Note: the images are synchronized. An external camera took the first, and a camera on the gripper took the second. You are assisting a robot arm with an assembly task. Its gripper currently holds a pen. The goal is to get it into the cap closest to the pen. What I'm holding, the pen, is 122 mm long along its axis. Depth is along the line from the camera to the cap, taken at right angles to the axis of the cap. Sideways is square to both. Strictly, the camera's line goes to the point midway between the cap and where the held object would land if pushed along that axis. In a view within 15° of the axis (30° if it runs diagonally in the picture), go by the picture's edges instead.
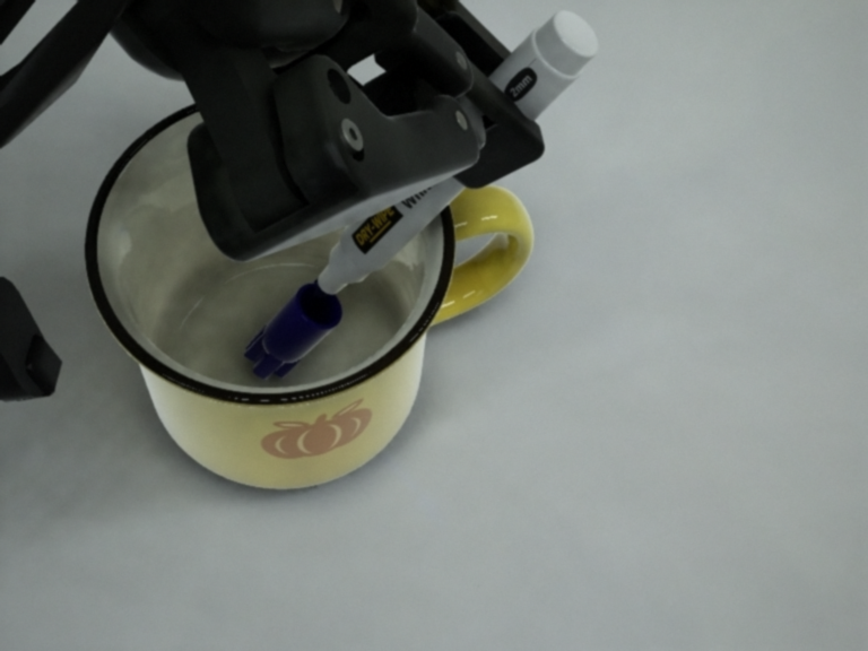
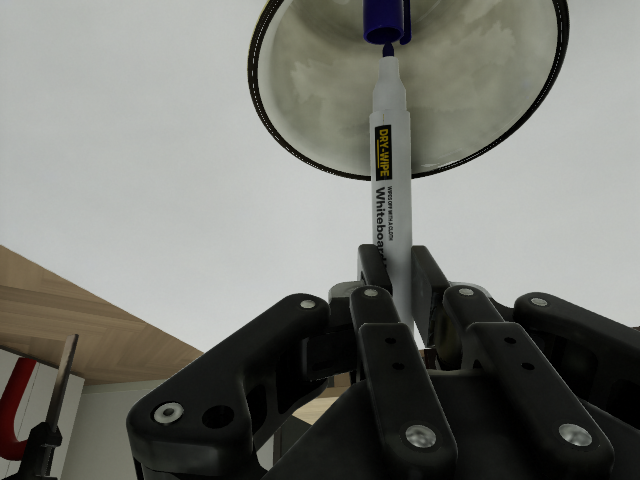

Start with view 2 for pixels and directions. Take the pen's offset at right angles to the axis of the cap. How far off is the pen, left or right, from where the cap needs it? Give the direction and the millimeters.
2 mm right
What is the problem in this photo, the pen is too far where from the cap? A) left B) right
B
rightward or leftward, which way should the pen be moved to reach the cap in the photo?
leftward
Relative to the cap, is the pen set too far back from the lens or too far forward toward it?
Too far forward toward the lens, 2 mm.
